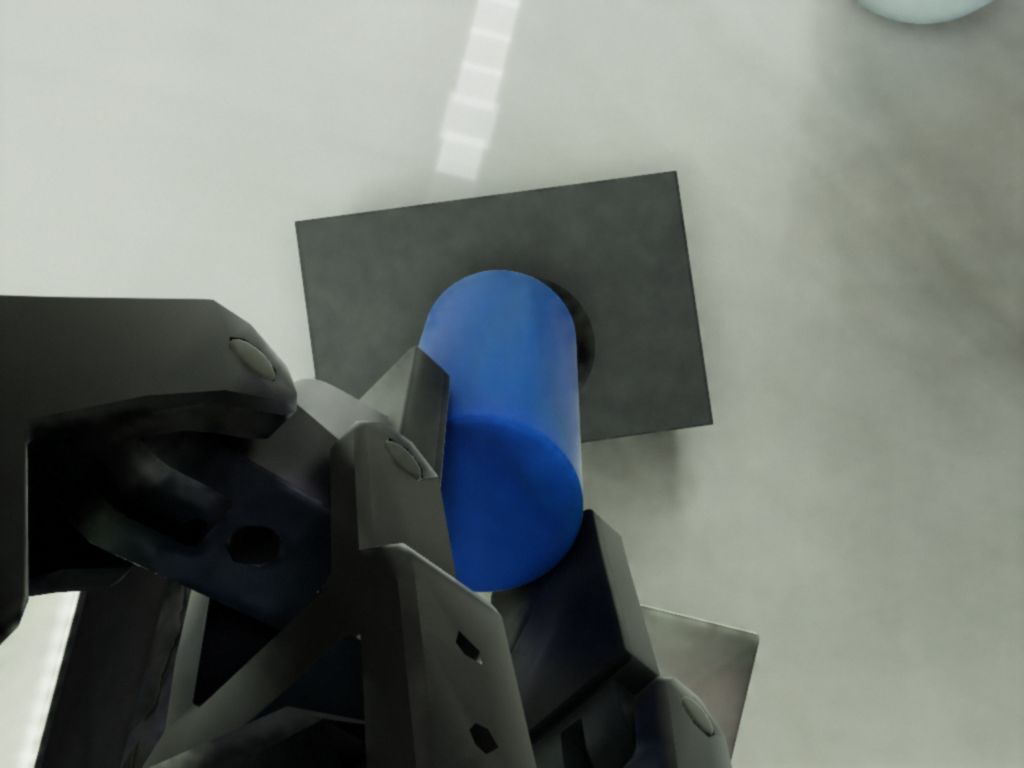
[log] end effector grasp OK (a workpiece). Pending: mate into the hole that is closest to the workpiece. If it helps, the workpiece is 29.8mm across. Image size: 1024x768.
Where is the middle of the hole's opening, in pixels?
[522, 347]
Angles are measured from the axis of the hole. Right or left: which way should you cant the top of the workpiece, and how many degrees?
Right, 3 degrees
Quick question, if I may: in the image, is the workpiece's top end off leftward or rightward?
It is off 3° leftward.
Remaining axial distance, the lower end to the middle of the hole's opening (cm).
Unclear from nearly end-on: roughly 0.90 to 3.10 cm. A side view would help.
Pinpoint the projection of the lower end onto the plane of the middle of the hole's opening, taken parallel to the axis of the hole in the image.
[498, 347]
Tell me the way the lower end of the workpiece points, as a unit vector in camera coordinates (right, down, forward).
[0.03, -0.43, 0.90]
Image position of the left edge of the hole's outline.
[450, 347]
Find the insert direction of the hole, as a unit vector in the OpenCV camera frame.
[-0.02, 0.03, 1.00]
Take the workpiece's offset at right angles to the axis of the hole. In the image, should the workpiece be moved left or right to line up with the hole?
Right
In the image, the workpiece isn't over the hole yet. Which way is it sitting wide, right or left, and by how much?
Left, 5.1 mm
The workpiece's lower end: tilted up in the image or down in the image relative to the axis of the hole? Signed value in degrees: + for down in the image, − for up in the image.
-27
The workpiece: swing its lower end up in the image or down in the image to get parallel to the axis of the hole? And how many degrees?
down, 27°
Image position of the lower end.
[499, 341]
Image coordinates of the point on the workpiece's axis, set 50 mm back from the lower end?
[485, 470]
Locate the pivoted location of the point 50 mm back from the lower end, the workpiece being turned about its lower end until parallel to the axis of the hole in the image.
[503, 314]
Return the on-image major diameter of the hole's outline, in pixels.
145 px
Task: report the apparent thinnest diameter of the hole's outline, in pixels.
142 px
